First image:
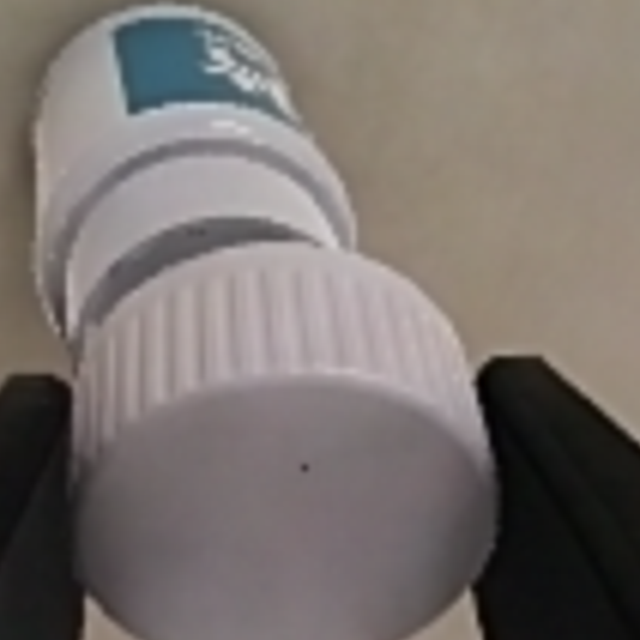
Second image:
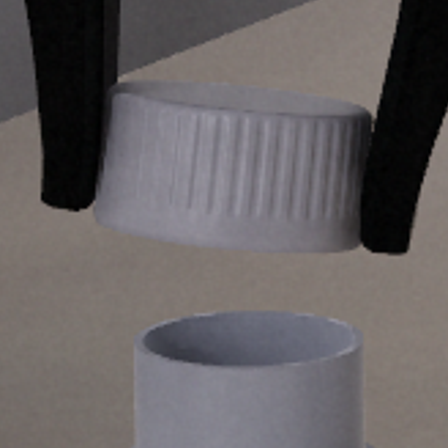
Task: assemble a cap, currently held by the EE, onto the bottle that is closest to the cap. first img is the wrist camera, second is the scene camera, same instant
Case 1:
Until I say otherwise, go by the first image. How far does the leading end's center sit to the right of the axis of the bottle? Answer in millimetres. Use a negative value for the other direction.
3

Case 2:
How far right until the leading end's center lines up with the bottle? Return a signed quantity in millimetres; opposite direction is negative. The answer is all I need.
-3

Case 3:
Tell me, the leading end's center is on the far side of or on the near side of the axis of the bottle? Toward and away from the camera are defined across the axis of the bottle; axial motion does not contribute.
near side

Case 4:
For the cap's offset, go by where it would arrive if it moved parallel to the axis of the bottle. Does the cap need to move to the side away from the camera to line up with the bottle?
Yes

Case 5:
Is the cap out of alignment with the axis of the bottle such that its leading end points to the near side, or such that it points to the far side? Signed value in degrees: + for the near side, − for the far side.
5

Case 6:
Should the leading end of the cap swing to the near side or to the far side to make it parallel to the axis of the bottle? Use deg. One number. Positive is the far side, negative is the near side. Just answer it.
5

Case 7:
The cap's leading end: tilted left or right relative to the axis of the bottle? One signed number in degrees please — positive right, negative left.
7
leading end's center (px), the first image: (271, 404)
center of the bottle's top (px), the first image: (223, 354)
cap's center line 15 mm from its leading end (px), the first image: (283, 517)
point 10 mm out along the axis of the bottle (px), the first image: (238, 405)
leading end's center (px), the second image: (227, 232)
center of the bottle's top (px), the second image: (248, 338)
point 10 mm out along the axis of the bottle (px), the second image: (247, 266)
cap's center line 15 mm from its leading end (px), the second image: (238, 120)
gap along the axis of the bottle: 15 mm
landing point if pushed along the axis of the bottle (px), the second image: (229, 344)
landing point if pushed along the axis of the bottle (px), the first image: (246, 325)

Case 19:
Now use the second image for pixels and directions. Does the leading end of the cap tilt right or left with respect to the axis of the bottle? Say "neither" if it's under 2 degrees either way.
left

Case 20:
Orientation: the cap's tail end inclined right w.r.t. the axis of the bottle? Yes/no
yes

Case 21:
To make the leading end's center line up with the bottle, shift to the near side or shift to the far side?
far side

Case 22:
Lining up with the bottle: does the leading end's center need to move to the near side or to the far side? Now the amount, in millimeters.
far side, 3 mm
